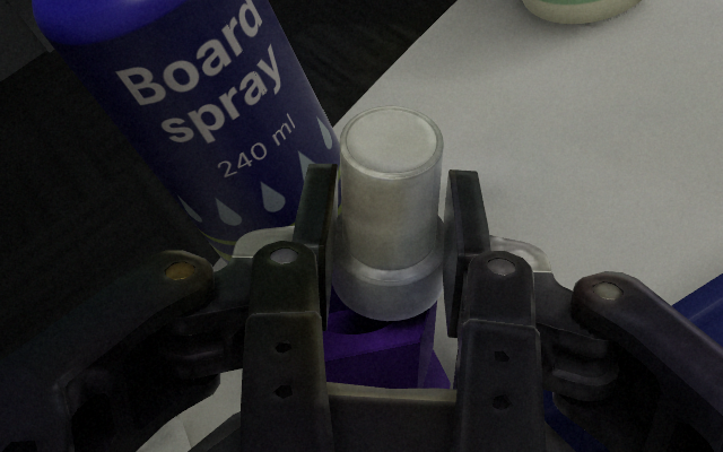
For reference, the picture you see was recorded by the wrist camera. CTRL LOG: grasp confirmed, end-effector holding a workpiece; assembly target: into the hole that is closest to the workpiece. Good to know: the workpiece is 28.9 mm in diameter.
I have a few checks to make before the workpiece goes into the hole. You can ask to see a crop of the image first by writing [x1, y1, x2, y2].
[160, 30, 550, 420]
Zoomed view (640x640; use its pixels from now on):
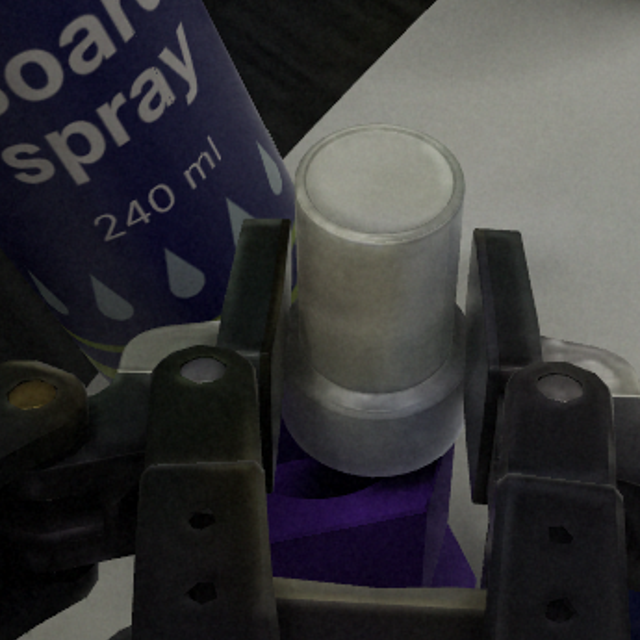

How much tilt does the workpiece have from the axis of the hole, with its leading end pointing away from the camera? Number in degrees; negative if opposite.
11

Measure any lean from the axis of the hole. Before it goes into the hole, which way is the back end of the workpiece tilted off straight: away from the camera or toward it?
The back end is tilted 11° toward the camera.
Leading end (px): (374, 398)
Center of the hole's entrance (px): (313, 426)
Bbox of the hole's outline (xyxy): [217, 362, 410, 498]
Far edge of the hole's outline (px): (315, 361)
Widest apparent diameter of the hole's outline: 194 px
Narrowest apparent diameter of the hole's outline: 136 px
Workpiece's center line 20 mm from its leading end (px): (376, 315)

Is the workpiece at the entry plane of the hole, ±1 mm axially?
No
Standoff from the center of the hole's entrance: 6 mm
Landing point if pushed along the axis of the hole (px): (373, 428)
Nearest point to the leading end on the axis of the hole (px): (313, 397)
